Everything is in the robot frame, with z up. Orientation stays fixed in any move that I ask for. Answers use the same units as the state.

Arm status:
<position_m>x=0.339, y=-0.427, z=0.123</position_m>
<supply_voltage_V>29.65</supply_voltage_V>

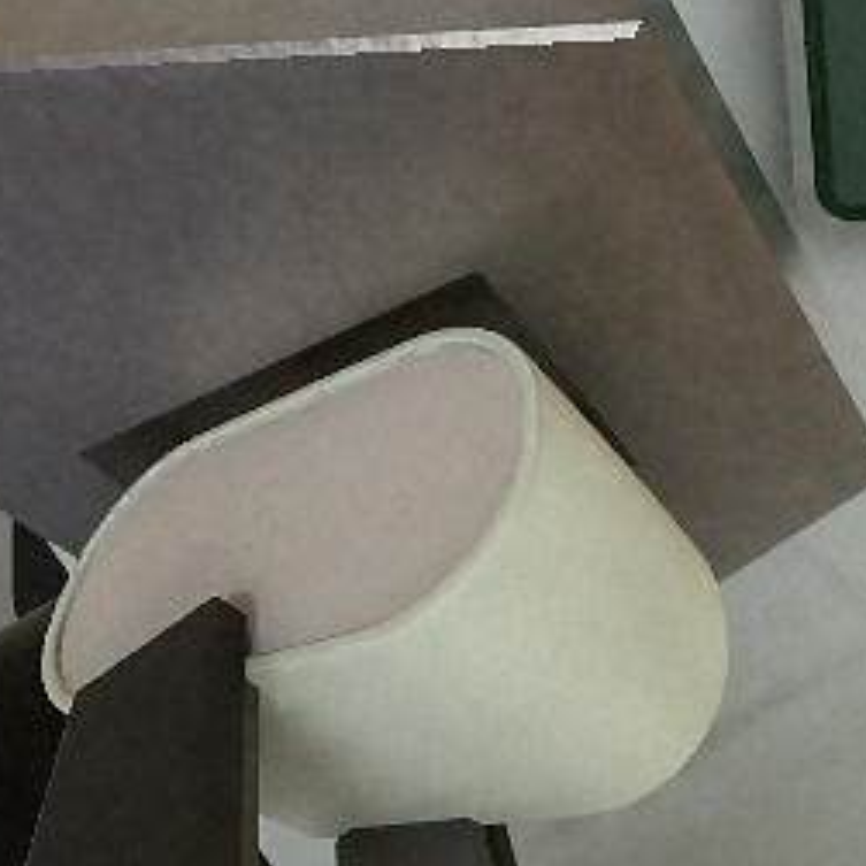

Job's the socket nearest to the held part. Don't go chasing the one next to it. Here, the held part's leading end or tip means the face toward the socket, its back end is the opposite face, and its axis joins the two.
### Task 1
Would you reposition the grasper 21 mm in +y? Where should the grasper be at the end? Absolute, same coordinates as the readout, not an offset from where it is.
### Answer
x=0.339, y=-0.406, z=0.123
